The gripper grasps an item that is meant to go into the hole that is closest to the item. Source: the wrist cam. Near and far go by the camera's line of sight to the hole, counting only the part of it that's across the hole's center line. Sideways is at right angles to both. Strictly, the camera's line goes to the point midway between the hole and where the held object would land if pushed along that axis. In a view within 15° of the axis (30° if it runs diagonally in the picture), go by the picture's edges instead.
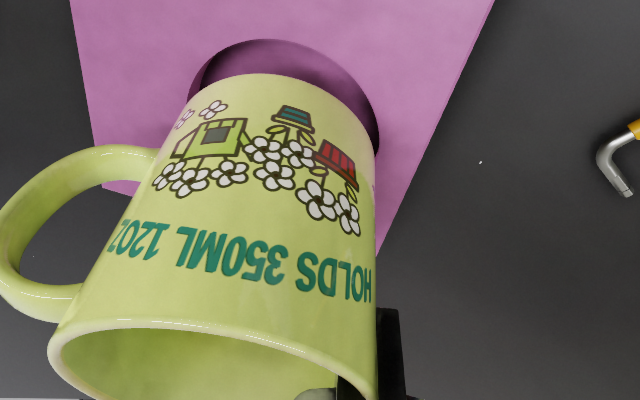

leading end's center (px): [275, 160]
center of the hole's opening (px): [279, 140]
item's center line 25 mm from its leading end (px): [264, 203]
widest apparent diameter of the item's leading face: 200 px
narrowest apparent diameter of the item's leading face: 146 px
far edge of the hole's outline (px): [247, 203]
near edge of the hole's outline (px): [323, 54]
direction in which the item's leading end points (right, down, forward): [0.09, -0.73, 0.68]
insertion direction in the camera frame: [0.19, -0.61, 0.77]
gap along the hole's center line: 7.0 mm
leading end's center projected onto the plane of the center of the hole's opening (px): [280, 151]
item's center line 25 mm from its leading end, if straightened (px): [257, 195]
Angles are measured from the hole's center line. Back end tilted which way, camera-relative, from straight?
Away from the camera.
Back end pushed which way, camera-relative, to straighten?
Toward the camera.
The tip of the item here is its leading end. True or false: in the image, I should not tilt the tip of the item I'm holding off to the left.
True
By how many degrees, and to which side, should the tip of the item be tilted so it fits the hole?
9° to the right
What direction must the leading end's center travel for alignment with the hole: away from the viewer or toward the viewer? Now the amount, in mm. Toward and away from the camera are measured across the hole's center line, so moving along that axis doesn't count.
5.3 mm toward
